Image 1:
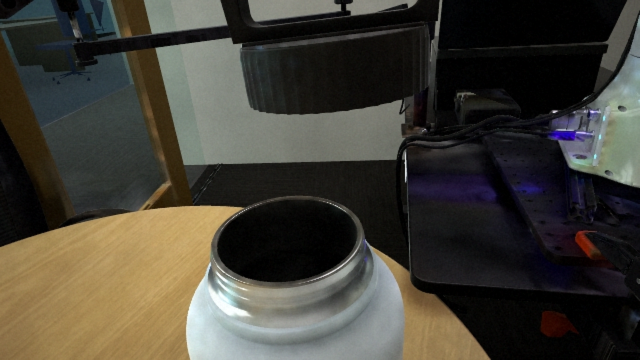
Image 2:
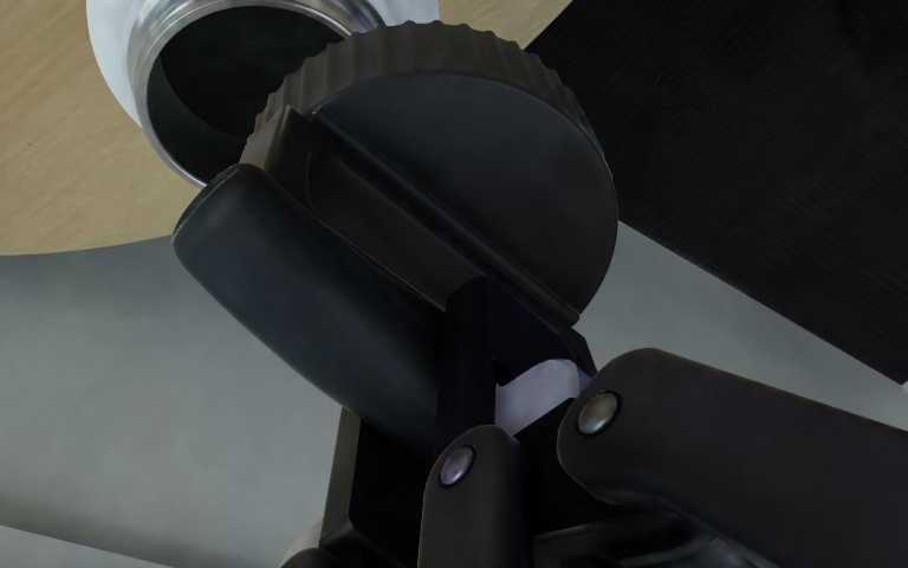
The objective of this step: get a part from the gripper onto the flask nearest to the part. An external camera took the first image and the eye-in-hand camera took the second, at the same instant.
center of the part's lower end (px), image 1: (337, 91)
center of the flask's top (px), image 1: (288, 232)
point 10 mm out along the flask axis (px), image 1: (285, 210)
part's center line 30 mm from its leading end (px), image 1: (328, 7)
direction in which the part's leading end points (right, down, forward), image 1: [0.12, 0.91, 0.39]
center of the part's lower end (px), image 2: (421, 187)
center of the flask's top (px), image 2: (265, 112)
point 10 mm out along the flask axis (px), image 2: (263, 136)
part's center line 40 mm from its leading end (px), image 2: (440, 319)
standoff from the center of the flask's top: 46 mm
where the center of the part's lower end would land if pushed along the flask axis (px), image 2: (403, 65)
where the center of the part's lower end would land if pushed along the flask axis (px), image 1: (341, 195)
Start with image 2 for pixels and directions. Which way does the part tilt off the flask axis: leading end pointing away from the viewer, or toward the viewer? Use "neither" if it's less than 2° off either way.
away
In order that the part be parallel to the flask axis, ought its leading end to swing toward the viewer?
yes
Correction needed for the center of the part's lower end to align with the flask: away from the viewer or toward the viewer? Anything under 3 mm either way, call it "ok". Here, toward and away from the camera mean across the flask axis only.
away
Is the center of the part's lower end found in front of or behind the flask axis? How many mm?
in front, 12 mm
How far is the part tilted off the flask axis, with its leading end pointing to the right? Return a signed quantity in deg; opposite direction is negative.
1
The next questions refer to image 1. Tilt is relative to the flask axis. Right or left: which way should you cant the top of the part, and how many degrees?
Right, 3 degrees
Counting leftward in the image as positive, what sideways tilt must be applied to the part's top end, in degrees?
-3°
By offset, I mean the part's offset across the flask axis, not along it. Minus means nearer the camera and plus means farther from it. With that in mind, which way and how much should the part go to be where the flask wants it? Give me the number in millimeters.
-26 mm
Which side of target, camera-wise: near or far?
Far.
